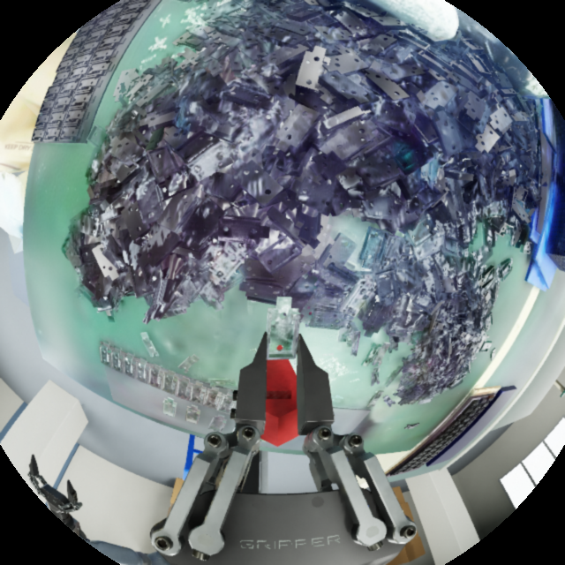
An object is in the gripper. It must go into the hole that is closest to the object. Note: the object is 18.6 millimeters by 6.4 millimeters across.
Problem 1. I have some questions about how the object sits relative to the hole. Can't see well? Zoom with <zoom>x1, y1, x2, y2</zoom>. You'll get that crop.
<zoom>190, 270, 350, 430</zoom>
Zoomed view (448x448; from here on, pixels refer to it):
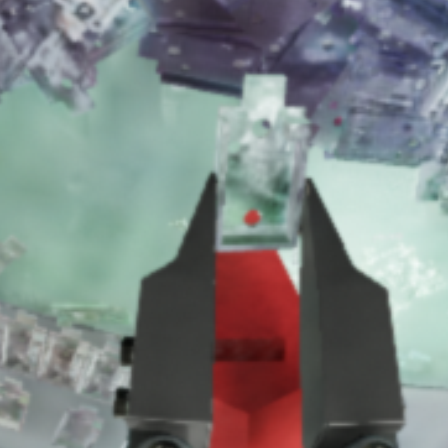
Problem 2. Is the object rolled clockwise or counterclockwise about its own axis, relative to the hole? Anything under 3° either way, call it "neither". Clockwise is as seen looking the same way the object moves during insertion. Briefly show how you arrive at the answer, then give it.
Across its leading end, its midline runs from [211, 244] to [293, 242]
Matched to the hole, that would run from [210, 241] to [294, 245]
So it's rolled about 10° counterclockwise
Answer: Counterclockwise
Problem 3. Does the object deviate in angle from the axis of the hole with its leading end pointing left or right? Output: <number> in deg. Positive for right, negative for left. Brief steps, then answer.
Leading end at [252, 243]
30 mm back along its center line: [264, 114]
If it were straight, that would be at [256, 126]
The difference has a component of 8.7 px right
At about 4.96 px/mm, that's 8.7 / 4.96 = 1.8 mm
Its tail end leans asin(1.8 / 30) = 3° that way, so its leading end points left
Answer: -3
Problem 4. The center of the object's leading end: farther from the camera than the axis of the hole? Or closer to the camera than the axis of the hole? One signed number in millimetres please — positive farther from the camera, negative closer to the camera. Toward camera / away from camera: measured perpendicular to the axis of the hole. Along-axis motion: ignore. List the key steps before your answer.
Leading end at [252, 243], hole at [246, 349]
Gap along the axis ≈ 32.6 mm
Pushed straight in, it lands at [250, 340]
Its miss has a component of 9.0 px farther from the camera
Scale that way ≈ 2.91 px/mm
Offset = 9.0 / 2.91 = 3.1 mm
Answer: 3.1
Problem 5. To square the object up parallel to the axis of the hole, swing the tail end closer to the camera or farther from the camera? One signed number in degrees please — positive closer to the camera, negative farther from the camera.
12
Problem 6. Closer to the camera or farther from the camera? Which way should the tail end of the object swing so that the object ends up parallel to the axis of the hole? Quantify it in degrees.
12° closer
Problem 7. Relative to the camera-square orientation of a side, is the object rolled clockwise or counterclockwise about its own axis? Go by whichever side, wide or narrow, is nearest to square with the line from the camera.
Counterclockwise
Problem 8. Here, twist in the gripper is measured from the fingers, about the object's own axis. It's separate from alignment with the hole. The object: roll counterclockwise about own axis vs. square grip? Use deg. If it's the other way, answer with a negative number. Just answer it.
10
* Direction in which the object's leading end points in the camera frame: [-0.09, 0.99, 0.14]
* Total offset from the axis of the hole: 3.2 mm
